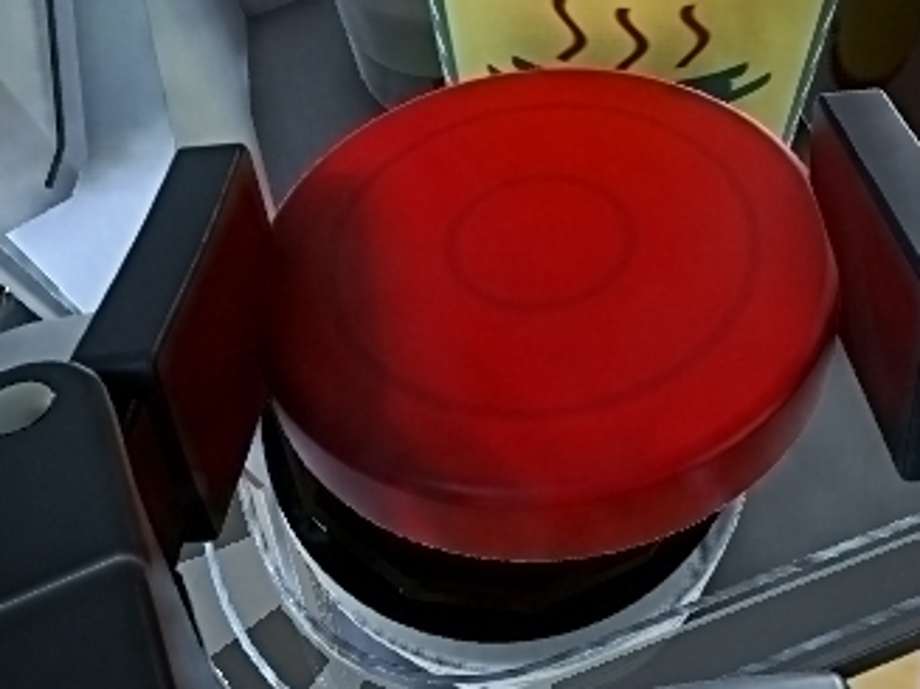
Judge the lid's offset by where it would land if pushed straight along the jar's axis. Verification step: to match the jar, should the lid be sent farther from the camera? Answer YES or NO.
NO
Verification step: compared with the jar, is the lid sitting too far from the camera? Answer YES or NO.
YES
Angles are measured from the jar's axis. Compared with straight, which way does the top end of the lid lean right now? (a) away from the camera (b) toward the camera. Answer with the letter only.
a
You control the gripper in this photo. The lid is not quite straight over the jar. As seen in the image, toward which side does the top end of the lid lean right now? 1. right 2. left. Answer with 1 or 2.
2
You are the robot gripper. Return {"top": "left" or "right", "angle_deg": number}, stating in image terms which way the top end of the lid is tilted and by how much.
{"top": "left", "angle_deg": 1.6}
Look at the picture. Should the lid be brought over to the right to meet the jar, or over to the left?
left
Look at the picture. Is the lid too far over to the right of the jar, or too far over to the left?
right
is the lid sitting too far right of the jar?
yes
